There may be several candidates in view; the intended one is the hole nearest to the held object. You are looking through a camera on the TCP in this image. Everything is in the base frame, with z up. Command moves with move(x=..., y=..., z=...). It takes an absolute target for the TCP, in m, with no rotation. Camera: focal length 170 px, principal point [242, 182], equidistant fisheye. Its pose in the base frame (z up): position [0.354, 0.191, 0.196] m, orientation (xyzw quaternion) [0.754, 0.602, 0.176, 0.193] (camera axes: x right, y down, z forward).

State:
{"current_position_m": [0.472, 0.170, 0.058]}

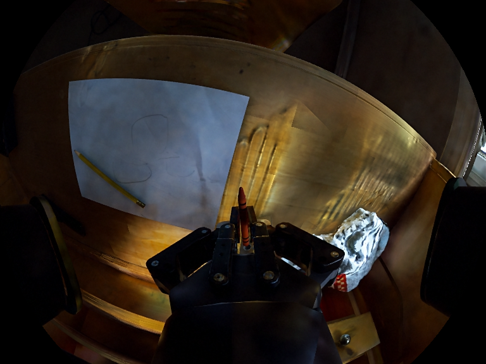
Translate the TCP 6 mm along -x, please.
move(x=0.466, y=0.170, z=0.058)
